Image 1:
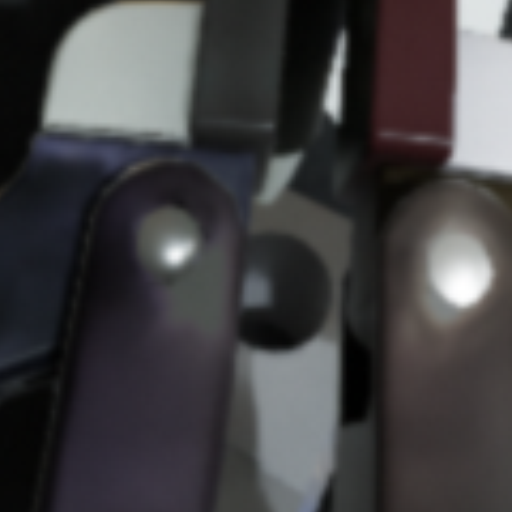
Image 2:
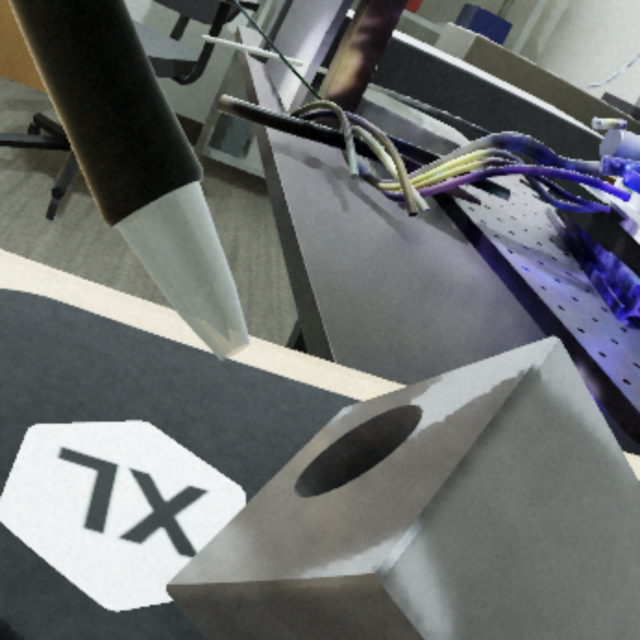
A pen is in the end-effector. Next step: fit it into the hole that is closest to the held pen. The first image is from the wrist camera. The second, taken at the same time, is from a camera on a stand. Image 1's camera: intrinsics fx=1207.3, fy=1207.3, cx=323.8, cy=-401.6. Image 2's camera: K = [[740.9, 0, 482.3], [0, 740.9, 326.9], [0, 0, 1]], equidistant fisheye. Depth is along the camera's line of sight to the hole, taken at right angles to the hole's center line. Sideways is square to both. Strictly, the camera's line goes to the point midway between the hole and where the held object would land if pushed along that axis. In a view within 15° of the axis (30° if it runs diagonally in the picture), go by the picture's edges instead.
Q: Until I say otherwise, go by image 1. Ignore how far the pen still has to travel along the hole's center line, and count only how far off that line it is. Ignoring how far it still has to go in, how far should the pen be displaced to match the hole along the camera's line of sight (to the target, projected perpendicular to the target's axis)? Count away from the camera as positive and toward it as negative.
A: -3 mm
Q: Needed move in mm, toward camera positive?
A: 3 mm
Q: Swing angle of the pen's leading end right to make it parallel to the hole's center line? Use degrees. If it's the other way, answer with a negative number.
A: 0
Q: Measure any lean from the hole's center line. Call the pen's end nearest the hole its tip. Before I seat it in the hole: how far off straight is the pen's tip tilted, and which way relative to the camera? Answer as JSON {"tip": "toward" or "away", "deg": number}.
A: {"tip": "away", "deg": 5}
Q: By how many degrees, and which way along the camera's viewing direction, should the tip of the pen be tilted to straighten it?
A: 5° toward the camera
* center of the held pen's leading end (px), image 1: (264, 190)
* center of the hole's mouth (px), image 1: (273, 289)
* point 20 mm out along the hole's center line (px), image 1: (292, 201)
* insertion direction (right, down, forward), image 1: [-0.14, 0.86, 0.49]
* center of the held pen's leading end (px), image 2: (235, 351)
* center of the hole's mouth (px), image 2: (357, 449)
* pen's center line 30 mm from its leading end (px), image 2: (104, 91)
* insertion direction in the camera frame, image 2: [0.50, 0.84, 0.23]
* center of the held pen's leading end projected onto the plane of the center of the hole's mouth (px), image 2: (321, 477)
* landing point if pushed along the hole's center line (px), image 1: (250, 260)
